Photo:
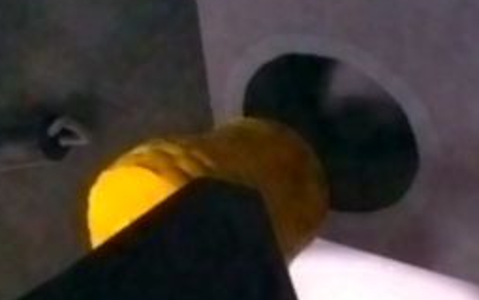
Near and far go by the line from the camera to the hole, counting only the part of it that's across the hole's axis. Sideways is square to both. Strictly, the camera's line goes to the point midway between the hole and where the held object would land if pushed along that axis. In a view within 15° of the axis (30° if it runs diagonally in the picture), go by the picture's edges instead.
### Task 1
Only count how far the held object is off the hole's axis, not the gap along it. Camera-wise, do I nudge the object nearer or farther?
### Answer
nearer
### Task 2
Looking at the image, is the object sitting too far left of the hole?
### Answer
Yes
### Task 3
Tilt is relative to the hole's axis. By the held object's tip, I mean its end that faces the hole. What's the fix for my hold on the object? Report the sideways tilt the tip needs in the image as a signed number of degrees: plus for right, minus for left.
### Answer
-13°
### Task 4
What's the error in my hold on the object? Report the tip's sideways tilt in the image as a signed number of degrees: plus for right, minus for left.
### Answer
13°
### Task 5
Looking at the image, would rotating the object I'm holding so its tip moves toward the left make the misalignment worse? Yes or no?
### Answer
No
